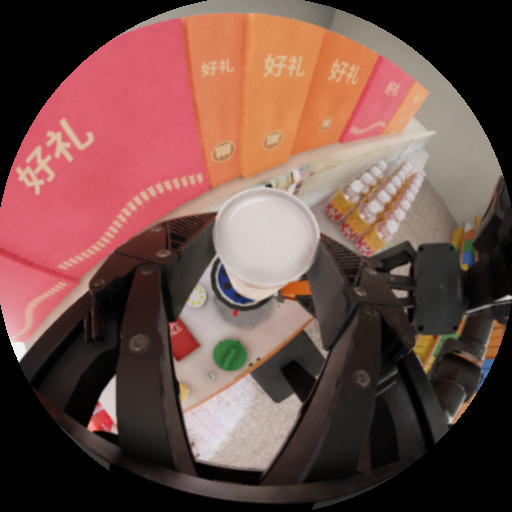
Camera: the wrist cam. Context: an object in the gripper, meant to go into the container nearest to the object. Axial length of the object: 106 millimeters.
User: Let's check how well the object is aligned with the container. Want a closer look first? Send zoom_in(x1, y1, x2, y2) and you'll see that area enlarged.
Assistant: zoom_in(200, 210, 340, 350)
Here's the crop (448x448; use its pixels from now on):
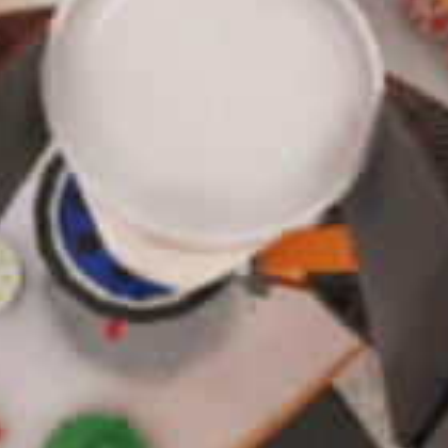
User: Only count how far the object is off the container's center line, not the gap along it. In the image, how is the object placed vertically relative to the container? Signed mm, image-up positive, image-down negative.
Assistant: +3.9 mm
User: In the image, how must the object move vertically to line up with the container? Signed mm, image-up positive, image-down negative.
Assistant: -3.9 mm
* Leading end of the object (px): (179,199)
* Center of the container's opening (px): (142,213)
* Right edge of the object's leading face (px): (266,200)
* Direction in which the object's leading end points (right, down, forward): [-0.06, 0.31, 0.95]
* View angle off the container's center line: 11 deg
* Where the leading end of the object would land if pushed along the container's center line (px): (178,203)
